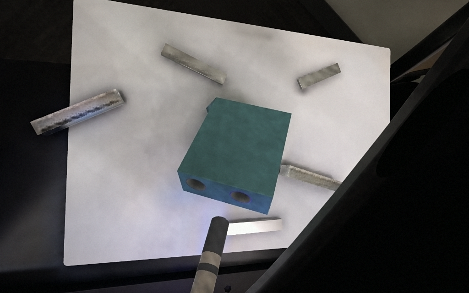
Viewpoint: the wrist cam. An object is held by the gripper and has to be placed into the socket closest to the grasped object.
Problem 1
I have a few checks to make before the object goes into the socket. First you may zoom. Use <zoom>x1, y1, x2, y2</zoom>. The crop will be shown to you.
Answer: <zoom>170, 180, 280, 290</zoom>
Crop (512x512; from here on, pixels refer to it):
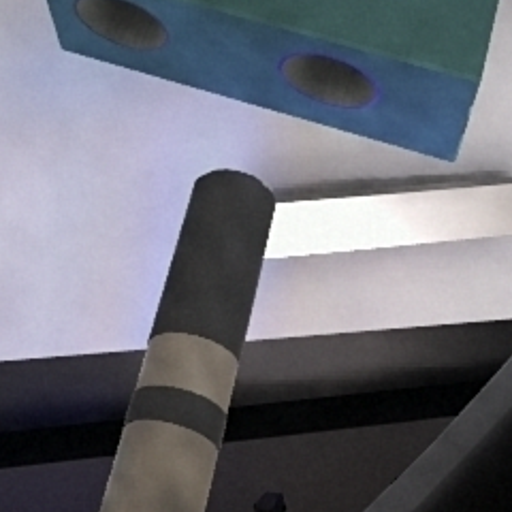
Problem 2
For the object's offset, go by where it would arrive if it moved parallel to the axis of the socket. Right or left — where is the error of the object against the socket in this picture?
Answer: Left
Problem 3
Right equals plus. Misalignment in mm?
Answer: -6 mm
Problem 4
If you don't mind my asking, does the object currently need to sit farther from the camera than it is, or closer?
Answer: closer
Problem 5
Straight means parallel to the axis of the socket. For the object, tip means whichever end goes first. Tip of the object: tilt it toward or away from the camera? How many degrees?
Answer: Toward, 10°
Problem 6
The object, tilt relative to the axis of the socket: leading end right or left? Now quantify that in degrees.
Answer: Left, 4°
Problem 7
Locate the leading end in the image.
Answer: (236, 190)
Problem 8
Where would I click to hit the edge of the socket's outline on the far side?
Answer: (321, 101)
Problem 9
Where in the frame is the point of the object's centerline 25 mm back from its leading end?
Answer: (173, 429)
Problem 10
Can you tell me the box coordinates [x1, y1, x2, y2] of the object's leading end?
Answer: [195, 165, 277, 213]
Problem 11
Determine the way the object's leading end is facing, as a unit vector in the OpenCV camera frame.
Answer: [0.19, -0.65, 0.73]
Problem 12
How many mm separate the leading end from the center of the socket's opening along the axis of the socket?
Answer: 15 mm
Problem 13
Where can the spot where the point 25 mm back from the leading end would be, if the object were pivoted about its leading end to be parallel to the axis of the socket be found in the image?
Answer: (151, 435)
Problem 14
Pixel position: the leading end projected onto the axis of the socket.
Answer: (290, 202)
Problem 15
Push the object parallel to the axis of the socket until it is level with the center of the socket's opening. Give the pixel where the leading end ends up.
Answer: (277, 72)
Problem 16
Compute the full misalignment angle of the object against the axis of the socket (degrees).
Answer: 11°
